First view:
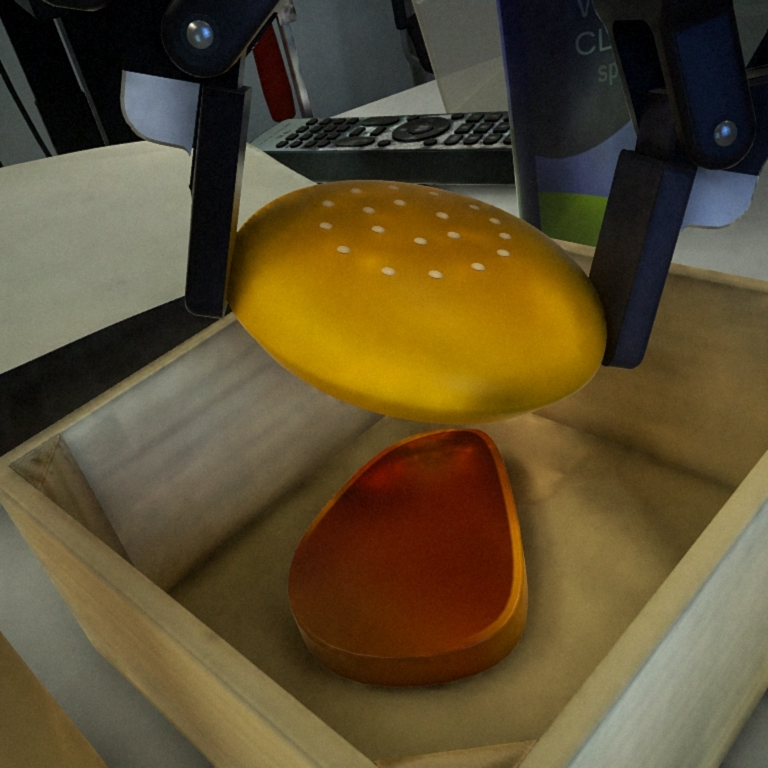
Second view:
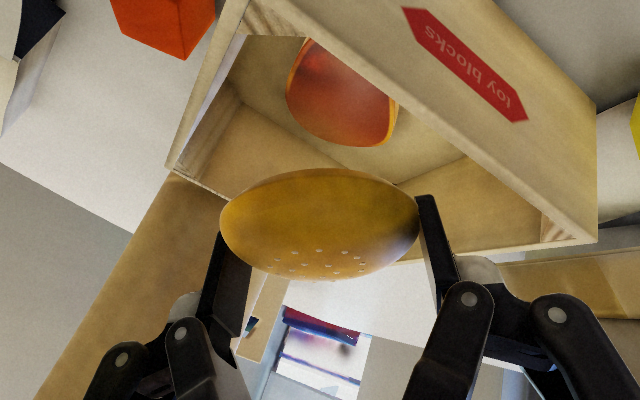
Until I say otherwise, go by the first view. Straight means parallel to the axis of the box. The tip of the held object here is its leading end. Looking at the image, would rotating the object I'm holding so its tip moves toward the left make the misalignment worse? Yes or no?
Yes

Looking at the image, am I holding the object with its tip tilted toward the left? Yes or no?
Yes

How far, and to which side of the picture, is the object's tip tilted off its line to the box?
21° to the left

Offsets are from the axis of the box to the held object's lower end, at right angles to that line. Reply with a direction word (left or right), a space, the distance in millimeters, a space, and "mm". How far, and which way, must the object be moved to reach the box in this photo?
left 1.0 mm

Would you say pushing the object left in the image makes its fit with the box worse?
No

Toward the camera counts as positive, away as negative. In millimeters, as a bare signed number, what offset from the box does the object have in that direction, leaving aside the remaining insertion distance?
-6.6
